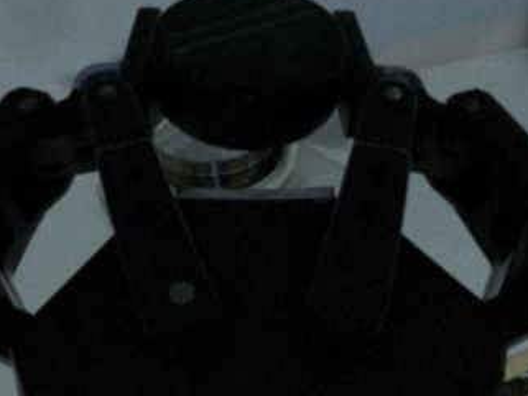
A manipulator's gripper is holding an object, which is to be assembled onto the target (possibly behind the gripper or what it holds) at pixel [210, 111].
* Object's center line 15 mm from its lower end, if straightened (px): (243, 42)
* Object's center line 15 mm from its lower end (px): (248, 43)
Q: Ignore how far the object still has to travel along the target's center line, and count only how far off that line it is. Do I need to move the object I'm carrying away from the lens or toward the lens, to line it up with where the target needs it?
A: I need to move it away from the lens.
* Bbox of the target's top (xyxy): [137, 68, 286, 165]
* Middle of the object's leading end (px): (247, 84)
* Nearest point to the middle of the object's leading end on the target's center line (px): (206, 76)
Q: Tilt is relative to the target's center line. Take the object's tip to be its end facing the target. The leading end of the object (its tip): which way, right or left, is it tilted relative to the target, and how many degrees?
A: Left, 4°
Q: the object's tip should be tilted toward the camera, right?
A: yes
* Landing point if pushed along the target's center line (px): (250, 120)
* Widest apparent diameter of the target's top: 150 px
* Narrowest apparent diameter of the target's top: 96 px
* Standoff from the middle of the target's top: 14.5 mm
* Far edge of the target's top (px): (208, 68)
